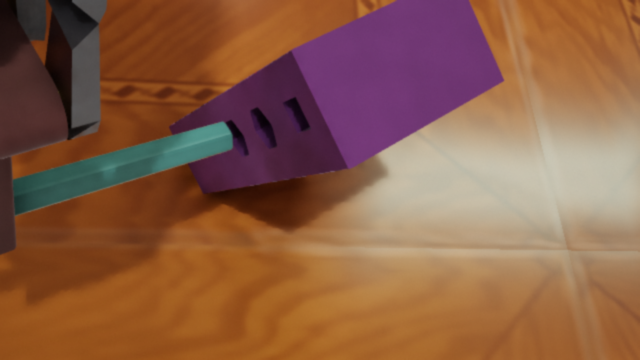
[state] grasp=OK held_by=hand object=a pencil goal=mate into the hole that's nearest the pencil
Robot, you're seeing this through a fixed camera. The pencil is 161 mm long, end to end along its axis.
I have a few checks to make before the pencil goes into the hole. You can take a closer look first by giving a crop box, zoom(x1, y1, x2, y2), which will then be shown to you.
zoom(100, 60, 300, 260)
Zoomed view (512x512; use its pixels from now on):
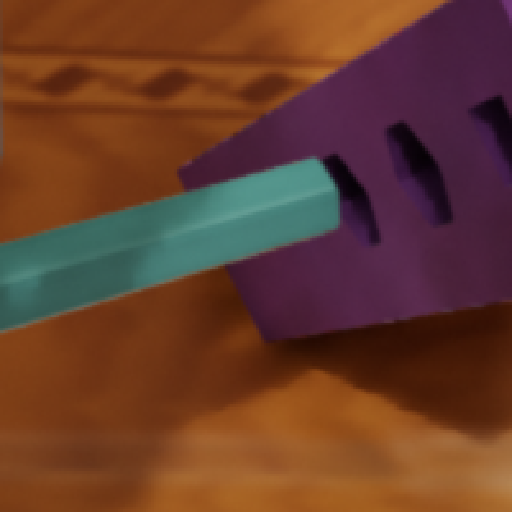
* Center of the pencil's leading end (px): (321, 195)
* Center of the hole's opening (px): (418, 175)
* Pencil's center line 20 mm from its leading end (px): (151, 244)
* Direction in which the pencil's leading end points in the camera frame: [0.77, -0.28, 0.57]
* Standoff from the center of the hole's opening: 11 mm
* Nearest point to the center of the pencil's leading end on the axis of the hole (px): (333, 218)
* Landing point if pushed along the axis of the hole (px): (406, 152)

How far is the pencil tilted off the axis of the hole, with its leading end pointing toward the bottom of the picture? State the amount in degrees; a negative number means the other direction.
9.1

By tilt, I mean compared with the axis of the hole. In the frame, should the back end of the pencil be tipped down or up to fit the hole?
down

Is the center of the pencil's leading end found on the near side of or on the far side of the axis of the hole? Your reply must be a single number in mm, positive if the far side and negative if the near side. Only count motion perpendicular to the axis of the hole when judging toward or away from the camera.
0

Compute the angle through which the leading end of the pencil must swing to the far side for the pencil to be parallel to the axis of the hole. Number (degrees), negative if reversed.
-11.1

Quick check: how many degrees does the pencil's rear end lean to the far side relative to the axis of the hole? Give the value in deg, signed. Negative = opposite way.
-11.1

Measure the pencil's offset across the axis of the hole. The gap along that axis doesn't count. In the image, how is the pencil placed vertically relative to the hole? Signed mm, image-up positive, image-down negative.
+3 mm

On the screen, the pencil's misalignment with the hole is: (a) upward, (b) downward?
(a) upward
